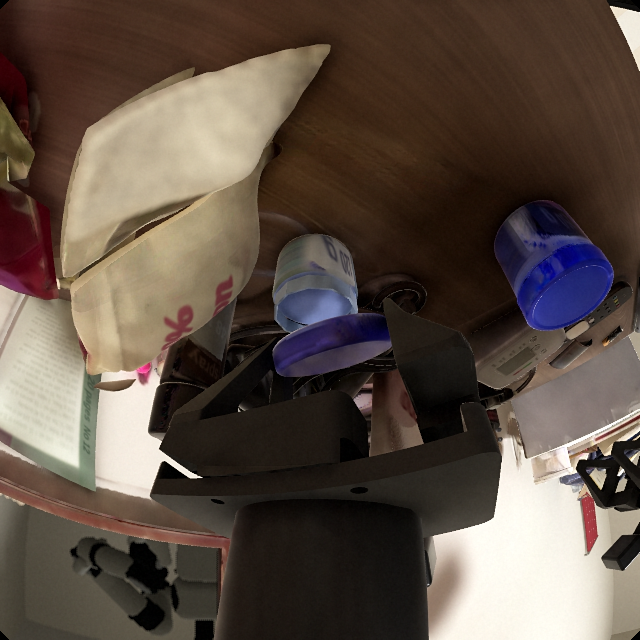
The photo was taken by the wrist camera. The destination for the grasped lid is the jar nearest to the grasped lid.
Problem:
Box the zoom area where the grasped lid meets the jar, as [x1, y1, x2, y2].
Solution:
[190, 80, 500, 390]
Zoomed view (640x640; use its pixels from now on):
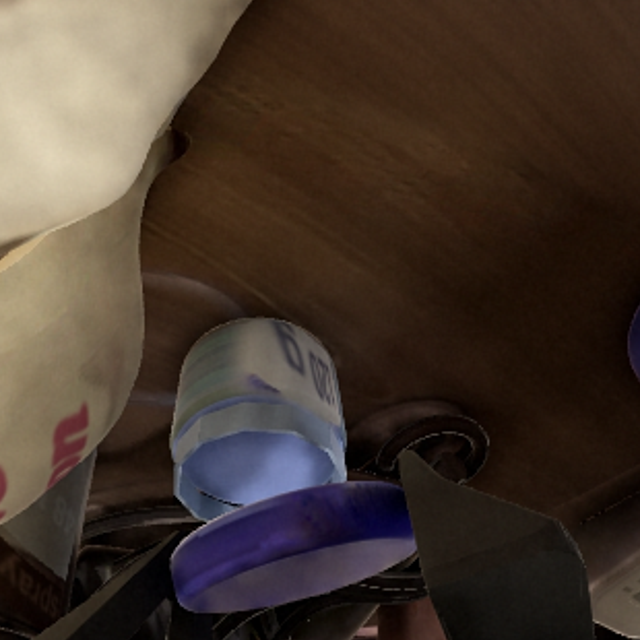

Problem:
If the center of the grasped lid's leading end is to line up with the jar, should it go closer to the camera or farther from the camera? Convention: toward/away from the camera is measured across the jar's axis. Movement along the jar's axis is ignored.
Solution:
Farther

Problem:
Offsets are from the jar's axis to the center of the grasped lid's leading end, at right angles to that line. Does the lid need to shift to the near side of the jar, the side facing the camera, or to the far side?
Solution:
far

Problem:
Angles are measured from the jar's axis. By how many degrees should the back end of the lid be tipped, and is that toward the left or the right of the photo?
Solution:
13°, toward the left.

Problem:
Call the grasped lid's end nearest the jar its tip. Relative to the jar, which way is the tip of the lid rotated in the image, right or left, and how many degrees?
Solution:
Left, 13 degrees

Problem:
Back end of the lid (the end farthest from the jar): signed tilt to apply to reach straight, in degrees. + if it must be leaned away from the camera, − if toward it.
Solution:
-18°

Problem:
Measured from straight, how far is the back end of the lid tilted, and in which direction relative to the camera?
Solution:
18°, away from the camera
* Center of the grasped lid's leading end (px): x=291, y=527
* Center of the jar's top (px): x=258, y=486
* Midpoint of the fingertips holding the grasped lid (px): x=297, y=511
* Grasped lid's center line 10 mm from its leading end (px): x=302, y=566
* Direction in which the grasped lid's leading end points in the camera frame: [-0.23, -0.92, 0.32]
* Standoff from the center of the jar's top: 35 mm
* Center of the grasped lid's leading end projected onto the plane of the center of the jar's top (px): x=287, y=420
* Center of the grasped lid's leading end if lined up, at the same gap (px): x=258, y=586
